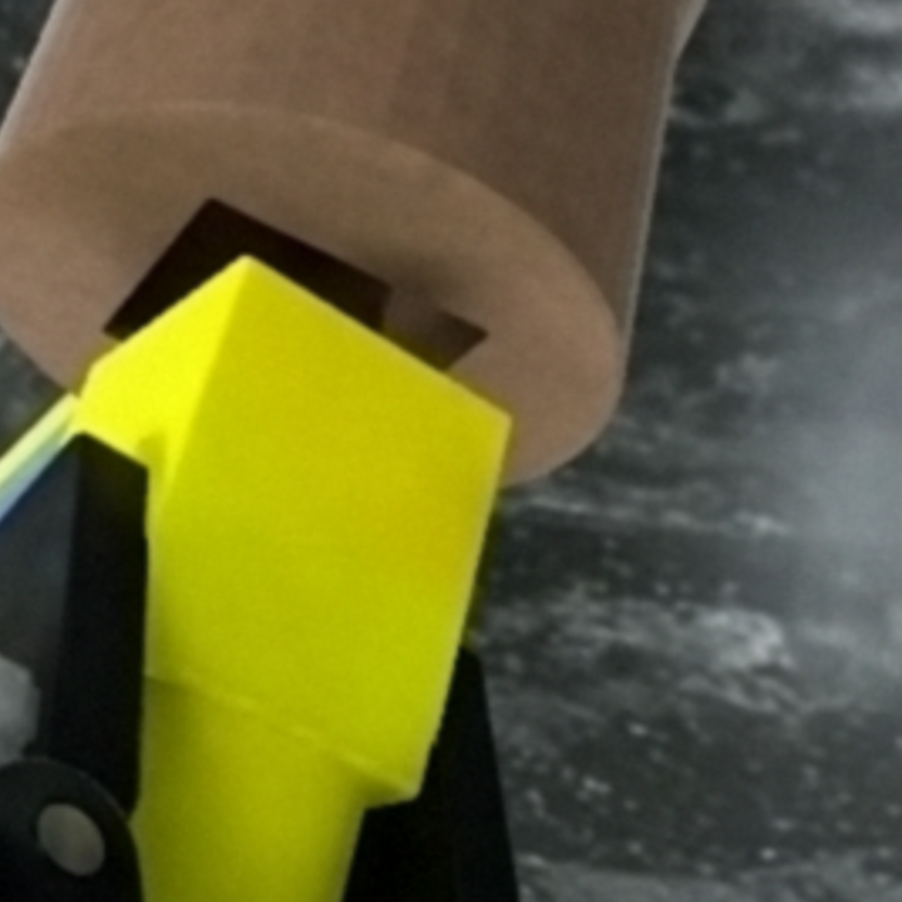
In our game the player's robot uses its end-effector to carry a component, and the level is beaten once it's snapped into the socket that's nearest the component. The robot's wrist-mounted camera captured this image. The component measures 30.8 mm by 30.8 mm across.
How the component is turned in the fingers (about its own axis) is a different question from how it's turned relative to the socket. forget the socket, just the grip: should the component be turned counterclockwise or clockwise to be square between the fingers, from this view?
clockwise

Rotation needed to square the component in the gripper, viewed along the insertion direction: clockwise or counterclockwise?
Clockwise

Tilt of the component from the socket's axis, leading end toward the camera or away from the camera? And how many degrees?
0 degrees

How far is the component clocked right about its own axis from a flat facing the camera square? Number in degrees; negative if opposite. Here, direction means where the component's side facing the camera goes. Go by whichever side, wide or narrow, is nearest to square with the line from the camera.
24

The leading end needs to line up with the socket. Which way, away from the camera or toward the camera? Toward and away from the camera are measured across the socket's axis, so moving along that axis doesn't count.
Away

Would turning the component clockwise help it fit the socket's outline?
No.

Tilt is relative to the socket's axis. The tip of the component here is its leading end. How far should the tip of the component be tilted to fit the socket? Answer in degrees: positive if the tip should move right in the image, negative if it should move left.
-2°

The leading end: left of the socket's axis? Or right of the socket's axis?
Right

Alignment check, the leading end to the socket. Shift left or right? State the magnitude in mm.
Left, 2.5 mm

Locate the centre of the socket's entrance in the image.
x=286, y=332

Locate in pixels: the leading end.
x=295, y=390

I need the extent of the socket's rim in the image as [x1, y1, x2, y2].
[99, 196, 491, 446]

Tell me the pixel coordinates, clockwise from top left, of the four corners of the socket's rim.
x=209, y=196, x=491, y=333, x=350, y=446, x=99, y=331

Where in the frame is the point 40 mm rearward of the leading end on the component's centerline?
x=170, y=780

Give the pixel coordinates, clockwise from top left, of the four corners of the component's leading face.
x=90, y=365, x=246, y=251, x=516, y=417, x=334, y=504

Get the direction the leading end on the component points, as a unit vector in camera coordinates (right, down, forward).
[0.26, -0.80, 0.54]

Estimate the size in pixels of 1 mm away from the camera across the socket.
5.0

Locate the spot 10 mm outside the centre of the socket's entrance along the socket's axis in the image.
x=263, y=412

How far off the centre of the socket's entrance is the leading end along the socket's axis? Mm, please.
12.4 mm

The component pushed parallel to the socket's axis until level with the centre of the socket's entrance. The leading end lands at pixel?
x=324, y=287
